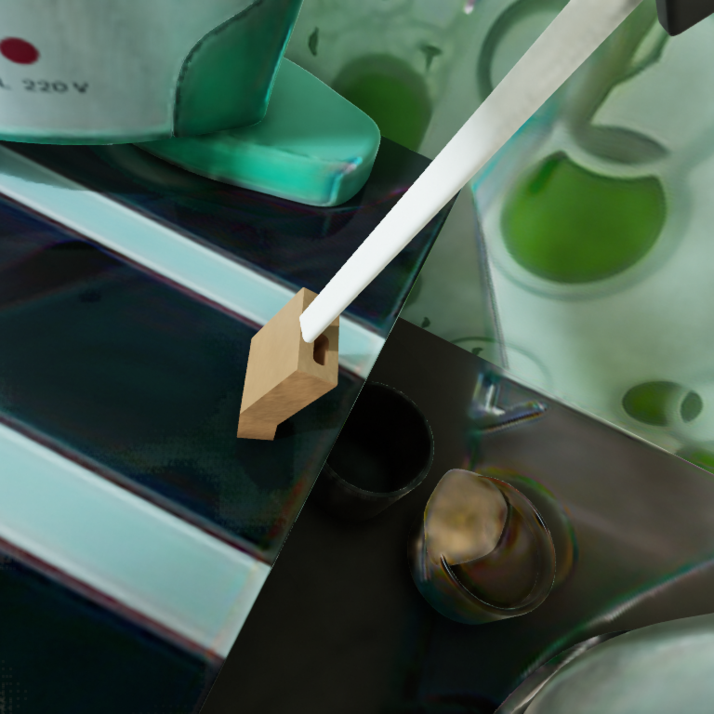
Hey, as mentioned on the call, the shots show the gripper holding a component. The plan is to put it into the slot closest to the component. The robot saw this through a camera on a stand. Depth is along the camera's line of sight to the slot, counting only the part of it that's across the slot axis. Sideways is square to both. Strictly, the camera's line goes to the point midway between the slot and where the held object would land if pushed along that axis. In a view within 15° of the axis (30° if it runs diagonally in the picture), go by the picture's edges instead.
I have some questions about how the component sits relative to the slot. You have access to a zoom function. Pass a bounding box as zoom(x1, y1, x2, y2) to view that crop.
zoom(250, 230, 410, 390)
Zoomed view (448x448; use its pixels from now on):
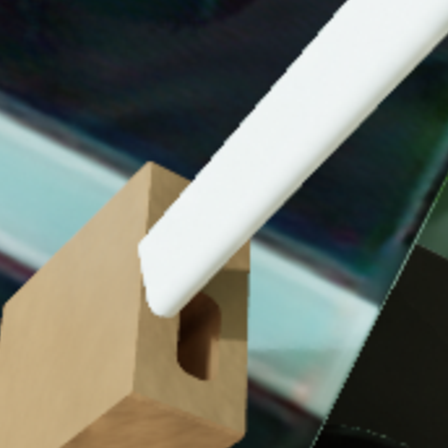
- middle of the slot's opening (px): (199, 334)
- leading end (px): (158, 277)
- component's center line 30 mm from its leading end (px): (348, 68)
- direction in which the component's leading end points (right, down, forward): [-0.54, 0.46, 0.70]
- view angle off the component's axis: 43.3°
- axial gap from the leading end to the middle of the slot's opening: 2.4 mm
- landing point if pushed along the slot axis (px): (144, 290)
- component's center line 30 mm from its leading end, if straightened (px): (378, 87)

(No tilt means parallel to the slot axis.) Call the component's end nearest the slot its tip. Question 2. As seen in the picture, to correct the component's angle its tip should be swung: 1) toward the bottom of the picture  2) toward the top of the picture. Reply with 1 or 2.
2

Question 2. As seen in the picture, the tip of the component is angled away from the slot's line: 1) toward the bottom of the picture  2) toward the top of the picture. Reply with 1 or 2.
1

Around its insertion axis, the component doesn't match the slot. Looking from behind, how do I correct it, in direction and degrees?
Clockwise by 14.0°

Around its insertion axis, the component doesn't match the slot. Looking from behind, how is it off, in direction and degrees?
Counter-clockwise by 14.0°

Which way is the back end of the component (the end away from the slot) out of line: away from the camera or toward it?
Toward it

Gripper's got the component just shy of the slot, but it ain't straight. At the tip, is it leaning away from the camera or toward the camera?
Away

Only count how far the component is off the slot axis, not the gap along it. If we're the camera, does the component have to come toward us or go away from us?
away from us

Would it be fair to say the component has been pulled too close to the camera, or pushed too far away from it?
pulled
